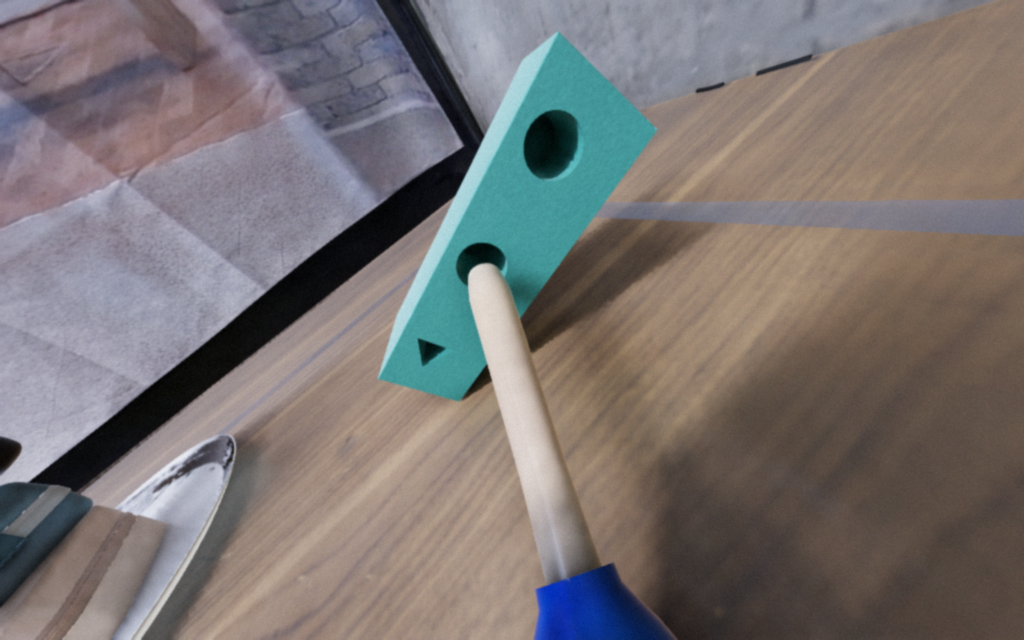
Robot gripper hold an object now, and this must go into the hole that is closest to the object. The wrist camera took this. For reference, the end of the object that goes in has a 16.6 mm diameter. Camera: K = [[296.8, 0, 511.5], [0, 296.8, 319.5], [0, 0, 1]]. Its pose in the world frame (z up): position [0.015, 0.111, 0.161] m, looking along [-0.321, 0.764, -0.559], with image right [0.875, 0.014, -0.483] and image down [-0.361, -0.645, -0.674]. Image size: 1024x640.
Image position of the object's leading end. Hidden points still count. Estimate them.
(483, 273)
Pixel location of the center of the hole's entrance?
(482, 267)
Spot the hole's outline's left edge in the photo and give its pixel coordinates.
(456, 271)
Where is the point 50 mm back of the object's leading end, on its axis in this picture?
(513, 371)
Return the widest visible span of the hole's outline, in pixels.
51 px
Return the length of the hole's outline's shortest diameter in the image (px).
47 px
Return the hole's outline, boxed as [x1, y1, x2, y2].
[456, 242, 507, 289]
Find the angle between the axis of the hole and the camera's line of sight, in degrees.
25°
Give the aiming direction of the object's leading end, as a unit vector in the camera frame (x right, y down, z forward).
[-0.25, -0.72, 0.64]
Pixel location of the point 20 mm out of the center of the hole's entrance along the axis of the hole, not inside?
(485, 289)
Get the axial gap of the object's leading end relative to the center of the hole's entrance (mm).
6.0 mm
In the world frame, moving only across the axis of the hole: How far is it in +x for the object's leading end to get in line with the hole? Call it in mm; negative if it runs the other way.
-0.2
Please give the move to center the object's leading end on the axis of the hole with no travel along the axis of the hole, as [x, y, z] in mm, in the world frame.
[-0.2, 0.0, 0.2]
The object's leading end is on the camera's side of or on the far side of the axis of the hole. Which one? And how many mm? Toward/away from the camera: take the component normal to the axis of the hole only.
far side, 0.1 mm
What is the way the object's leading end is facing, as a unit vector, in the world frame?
[-0.17, 0.95, 0.25]
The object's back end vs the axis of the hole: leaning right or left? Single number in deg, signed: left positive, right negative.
-5
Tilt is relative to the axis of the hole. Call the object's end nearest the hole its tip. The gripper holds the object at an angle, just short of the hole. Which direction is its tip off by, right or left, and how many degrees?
Left, 5 degrees
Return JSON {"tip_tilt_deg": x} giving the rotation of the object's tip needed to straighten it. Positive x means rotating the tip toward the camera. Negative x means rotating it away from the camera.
{"tip_tilt_deg": -13}
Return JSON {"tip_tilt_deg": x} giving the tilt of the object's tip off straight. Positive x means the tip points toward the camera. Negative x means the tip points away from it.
{"tip_tilt_deg": 13}
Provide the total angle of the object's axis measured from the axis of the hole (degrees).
14°
